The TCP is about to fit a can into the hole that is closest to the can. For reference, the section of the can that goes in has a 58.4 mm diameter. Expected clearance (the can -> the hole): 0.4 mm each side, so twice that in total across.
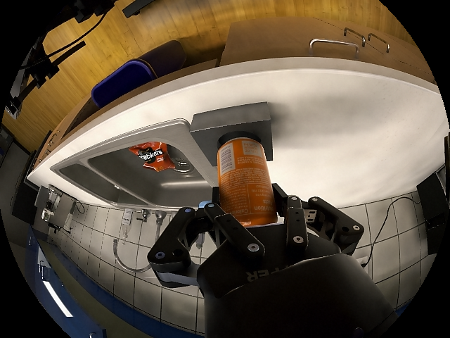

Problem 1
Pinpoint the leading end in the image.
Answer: (240, 149)
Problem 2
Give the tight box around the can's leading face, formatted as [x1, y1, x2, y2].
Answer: [220, 136, 259, 160]
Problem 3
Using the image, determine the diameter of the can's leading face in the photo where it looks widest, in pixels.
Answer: 38
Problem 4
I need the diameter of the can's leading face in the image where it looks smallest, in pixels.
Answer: 23
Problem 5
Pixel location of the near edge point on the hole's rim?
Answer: (239, 130)
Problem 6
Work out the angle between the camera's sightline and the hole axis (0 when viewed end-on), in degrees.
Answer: 52
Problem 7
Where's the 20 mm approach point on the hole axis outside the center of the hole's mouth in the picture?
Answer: (239, 159)
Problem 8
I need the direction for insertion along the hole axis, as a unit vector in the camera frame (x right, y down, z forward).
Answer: [0.06, -0.87, 0.49]
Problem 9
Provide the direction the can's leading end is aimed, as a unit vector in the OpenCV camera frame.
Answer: [-0.06, -0.86, 0.51]
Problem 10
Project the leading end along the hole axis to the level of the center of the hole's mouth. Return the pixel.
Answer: (240, 146)
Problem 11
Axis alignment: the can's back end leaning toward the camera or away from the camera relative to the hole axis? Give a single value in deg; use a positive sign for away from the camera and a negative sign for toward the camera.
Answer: -1
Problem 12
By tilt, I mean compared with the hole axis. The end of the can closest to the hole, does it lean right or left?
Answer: It leans left.
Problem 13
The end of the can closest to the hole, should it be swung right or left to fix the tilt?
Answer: It should be swung right.
